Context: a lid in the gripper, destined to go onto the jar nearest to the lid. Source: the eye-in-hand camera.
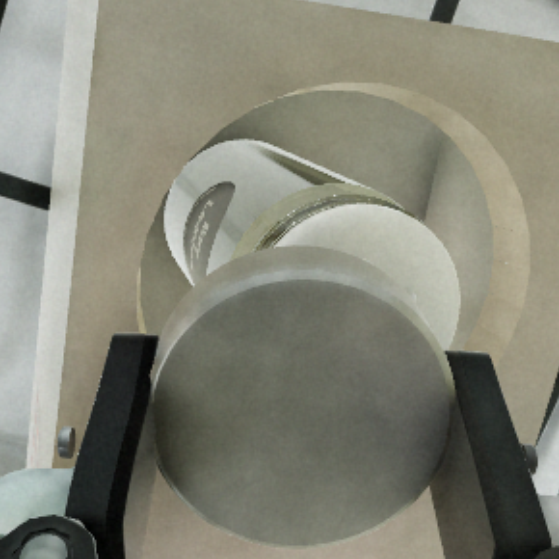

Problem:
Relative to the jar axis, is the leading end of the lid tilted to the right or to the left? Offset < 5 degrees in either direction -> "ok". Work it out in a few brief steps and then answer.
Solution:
Leading end at (294, 380)
10 mm back along its center line: (298, 410)
If it were straight, that would be at (315, 407)
The difference has a component of 15.9 px to the left
At about 6.56 px/mm, that's 15.9 / 6.56 = 2.4 mm
Its tail end leans asin(2.4 / 10) = 14° that way, so its leading end points to the right
Answer: Right
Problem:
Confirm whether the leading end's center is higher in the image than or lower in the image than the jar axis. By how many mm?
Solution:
Lower, 4.3 mm
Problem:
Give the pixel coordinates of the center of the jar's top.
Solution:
(360, 318)
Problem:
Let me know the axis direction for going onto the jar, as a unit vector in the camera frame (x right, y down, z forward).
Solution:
[-0.23, -0.28, 0.93]
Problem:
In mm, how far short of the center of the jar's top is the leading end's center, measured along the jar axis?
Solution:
14.5 mm
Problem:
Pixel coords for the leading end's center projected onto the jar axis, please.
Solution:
(394, 347)
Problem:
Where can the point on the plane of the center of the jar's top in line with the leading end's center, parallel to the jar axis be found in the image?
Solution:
(269, 348)
